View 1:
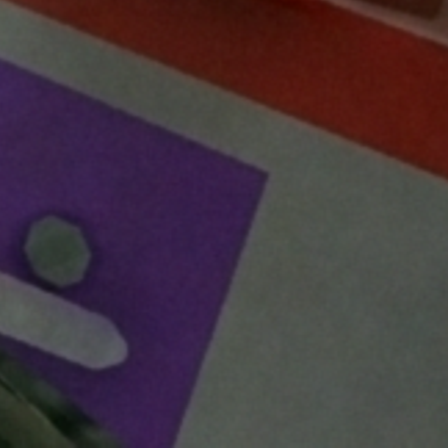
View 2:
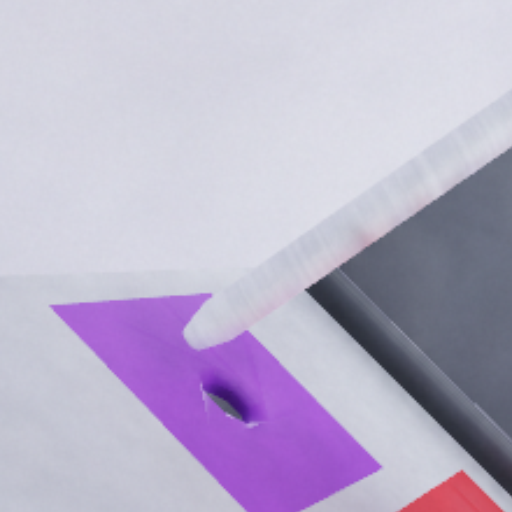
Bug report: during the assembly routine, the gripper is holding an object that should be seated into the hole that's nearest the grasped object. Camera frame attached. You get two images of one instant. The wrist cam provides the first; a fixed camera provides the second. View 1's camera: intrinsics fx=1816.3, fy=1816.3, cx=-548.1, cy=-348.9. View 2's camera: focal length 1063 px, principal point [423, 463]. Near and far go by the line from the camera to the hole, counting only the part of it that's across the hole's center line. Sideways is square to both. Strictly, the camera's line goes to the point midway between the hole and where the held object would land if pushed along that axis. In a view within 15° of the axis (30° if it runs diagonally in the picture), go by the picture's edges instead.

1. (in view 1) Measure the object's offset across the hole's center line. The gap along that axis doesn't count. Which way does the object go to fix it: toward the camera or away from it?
Away from the camera, 2.6 mm.
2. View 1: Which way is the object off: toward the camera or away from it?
Toward the camera, 2.6 mm.
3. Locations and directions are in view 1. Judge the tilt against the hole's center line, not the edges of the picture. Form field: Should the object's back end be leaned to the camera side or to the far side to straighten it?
The back end should be leaned 3° to the camera side.
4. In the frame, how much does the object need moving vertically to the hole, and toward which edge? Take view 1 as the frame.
10.6 mm, toward the top edge
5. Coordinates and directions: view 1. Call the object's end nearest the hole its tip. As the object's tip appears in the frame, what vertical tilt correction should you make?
Tip tilted up
